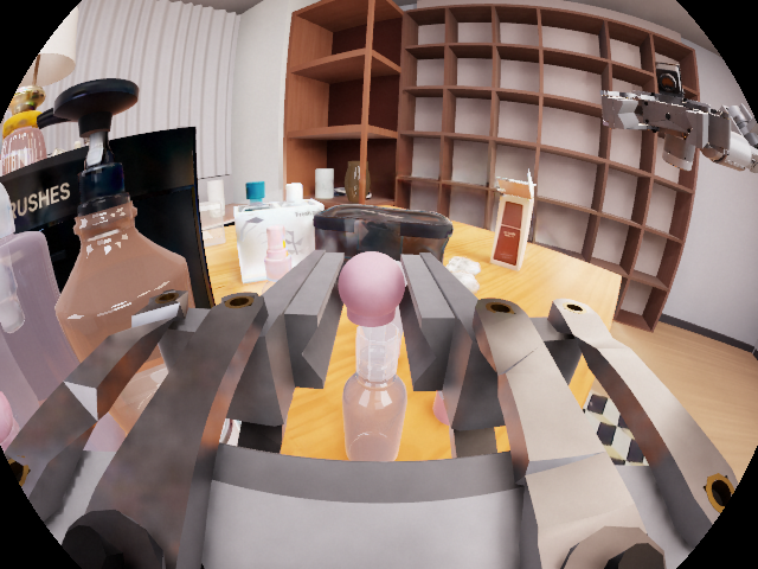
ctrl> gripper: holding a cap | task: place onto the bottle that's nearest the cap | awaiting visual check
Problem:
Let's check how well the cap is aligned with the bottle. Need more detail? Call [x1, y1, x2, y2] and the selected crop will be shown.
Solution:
[290, 240, 450, 400]
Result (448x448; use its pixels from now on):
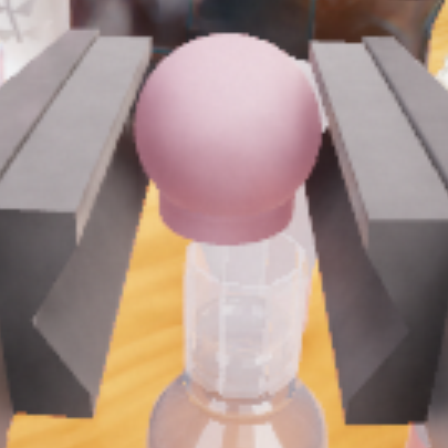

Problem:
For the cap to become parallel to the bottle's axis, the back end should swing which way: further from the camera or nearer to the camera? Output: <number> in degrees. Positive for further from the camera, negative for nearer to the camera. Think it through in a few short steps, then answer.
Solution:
Leading end at x=226, y=211
20 mm back along its center line: x=229, y=79
If it were straight, that would be at x=230, y=80
The difference has a component of 1.2 px further from the camera
At about 2.76 px/mm, that's 1.2 / 2.76 = 0.4 mm
Its back end leans asin(0.4 / 20) = 1° that way, so its leading end points nearer to the camera
Answer: -1

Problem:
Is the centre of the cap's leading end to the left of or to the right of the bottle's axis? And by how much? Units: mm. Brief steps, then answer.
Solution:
Leading end at x=226, y=211, bottle at x=246, y=253
Gap along the axis ≈ 6.2 mm
Pushed straight on, it lands at x=224, y=247
Its miss has a component of 21.8 px to the left
Scale that way ≈ 6.86 px/mm
Offset = 21.8 / 6.86 = 3.2 mm
Answer: Left, 3.2 mm
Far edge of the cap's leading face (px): x=228, y=180
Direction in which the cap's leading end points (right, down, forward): [-0.03, 0.92, 0.40]
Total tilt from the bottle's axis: 1°
